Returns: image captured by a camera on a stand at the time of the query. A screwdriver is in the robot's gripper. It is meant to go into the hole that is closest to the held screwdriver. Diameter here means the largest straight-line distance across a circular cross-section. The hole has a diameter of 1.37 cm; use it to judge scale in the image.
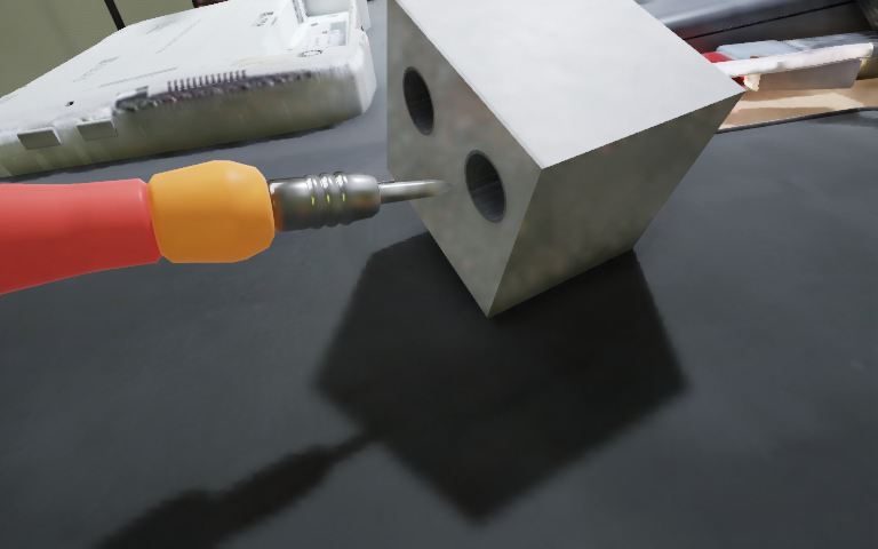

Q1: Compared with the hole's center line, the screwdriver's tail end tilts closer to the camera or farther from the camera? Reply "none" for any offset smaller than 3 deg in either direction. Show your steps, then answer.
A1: If it were straight, the screwdriver would be seen about 66° from end-on
It's seen about 64° from end-on
Its tail end leans 66 - 64 = 2° closer to the camera, so its leading end points farther from the camera
Answer: none

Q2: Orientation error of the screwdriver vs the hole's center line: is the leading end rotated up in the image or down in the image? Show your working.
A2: Leading end at (451, 185)
50 mm back along its center line: (170, 218)
If it were straight, that would be at (192, 281)
The difference has a component of 66.3 px up in the image
At about 6.3 px/mm, that's 66.3 / 6.3 = 10.5 mm
Its tail end leans asin(10.5 / 50) = 12° that way, so its leading end points down in the image
Answer: down

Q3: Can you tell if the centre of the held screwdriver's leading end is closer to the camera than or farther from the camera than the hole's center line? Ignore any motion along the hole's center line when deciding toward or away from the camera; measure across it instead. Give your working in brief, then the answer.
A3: Leading end at (451, 185), hole at (484, 187)
Gap along the axis ≈ 5.8 mm
Pushed straight in, it lands at (475, 176)
Its miss has a component of 4.9 px farther from the camera
Scale that way ≈ 2.31 px/mm
Offset = 4.9 / 2.31 = 2.1 mm
Answer: farther
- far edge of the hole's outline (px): (470, 192)
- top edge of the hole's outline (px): (472, 154)
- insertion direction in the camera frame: [0.87, -0.38, 0.33]
